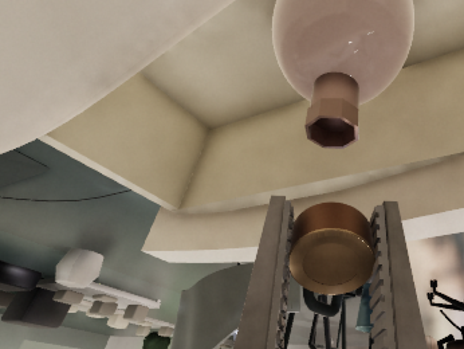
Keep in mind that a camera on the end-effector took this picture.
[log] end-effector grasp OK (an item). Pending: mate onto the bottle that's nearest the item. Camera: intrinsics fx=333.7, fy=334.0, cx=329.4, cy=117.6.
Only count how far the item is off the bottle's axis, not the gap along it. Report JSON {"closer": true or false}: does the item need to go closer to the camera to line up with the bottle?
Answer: {"closer": true}
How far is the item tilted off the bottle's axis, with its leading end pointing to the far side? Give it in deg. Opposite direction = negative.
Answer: +26.3
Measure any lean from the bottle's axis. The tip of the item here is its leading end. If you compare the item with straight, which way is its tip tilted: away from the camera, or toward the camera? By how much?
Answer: Away from the camera, 26.3 degrees
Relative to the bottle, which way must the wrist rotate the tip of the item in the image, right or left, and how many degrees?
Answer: Right, 3.2 degrees
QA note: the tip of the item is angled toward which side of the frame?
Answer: Left
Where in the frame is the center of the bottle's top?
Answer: [331, 133]
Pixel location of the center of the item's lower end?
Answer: [331, 233]
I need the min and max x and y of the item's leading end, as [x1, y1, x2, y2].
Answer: [291, 200, 371, 262]
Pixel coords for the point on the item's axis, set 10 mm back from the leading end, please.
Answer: [331, 254]
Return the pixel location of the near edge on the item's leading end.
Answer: [333, 200]
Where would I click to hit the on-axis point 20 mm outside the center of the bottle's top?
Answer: [327, 173]
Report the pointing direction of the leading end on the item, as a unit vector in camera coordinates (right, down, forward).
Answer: [0.00, -0.40, 0.92]
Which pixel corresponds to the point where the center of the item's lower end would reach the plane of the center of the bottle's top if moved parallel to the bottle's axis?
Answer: [338, 145]
